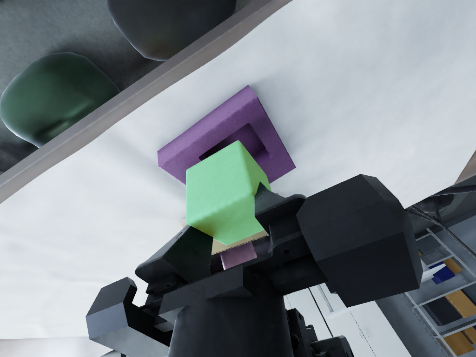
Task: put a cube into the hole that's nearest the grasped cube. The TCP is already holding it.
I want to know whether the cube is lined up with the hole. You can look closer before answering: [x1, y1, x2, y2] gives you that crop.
[150, 70, 340, 260]
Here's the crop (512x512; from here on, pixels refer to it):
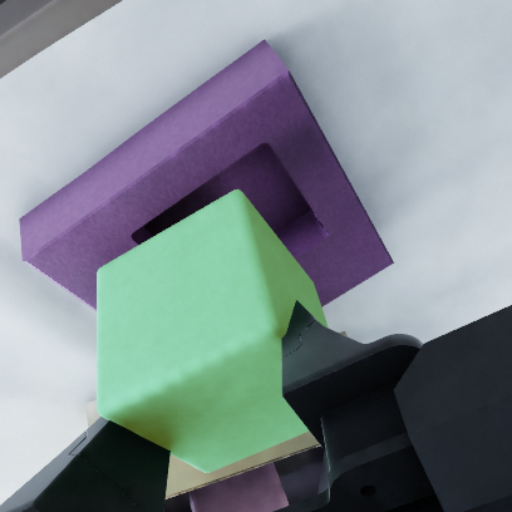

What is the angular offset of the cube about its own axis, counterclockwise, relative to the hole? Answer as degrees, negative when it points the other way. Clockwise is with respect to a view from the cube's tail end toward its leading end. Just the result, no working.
1

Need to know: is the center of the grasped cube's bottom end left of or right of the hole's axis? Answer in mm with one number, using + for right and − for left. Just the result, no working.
-15.1

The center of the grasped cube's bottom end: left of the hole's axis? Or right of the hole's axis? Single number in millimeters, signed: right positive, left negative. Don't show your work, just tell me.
-15.1

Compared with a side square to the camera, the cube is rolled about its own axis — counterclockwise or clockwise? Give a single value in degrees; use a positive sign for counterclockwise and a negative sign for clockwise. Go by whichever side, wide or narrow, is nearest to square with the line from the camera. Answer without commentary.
26

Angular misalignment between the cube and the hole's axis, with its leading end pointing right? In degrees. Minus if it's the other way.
8
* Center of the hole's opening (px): [236, 236]
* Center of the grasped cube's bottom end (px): [210, 275]
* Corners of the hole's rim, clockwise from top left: [128, 235], [266, 140], [329, 236], [212, 311]
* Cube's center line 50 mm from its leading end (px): [230, 387]
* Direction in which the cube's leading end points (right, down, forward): [-0.16, -0.74, 0.66]
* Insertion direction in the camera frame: [-0.29, -0.70, 0.65]
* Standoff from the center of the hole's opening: 17.5 mm
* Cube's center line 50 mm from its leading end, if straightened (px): [251, 381]
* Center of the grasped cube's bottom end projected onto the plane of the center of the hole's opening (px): [198, 245]
